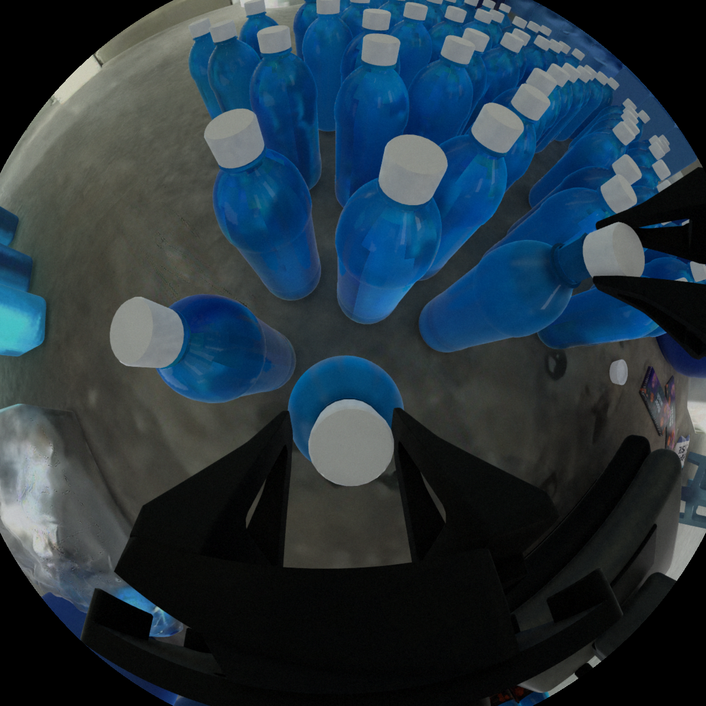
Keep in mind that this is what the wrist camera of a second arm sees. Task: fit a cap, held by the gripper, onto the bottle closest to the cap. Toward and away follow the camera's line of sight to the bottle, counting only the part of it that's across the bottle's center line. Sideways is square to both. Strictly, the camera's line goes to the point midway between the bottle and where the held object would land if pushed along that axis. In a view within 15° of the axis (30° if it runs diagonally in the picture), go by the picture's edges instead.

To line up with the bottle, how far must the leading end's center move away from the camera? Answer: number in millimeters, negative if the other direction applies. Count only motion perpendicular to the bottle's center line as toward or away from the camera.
+5.4

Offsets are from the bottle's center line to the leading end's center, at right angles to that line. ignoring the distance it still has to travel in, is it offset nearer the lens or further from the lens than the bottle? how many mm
nearer the lens, 5.4 mm

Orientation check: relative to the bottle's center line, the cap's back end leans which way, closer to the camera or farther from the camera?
Closer
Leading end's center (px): [601, 258]
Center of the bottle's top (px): [593, 252]
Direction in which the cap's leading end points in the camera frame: [0.13, -0.12, 0.98]
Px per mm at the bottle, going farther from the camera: 0.8
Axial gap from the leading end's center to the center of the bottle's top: 7.0 mm
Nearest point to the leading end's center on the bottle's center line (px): [601, 248]
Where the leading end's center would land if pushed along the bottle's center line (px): [593, 262]
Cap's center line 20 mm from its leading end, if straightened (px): [626, 246]
